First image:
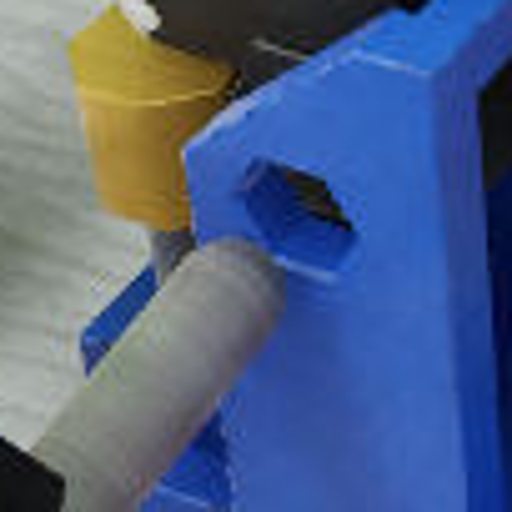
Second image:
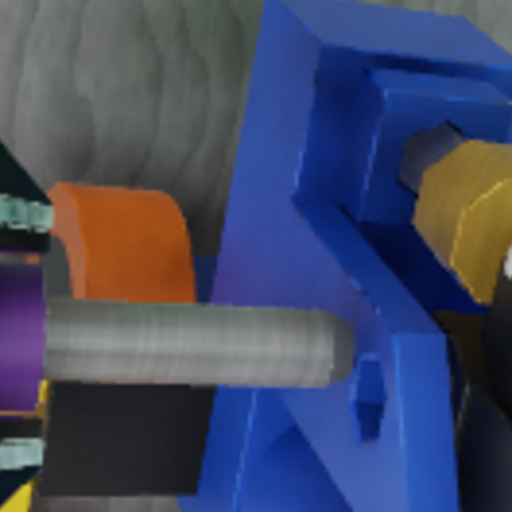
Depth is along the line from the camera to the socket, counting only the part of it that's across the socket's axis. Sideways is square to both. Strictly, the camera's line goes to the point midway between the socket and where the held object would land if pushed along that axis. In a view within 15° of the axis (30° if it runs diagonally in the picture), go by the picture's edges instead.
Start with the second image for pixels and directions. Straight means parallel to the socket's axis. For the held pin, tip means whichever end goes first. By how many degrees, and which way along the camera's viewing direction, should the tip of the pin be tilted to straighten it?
4° away from the camera
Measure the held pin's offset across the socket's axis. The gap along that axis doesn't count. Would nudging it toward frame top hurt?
Yes
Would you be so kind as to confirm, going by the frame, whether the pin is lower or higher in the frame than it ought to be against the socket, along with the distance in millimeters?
Higher, 5.0 mm
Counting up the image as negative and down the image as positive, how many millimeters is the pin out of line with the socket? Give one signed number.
-5.0 mm
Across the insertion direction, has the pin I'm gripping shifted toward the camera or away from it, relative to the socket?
It has shifted away from the camera.
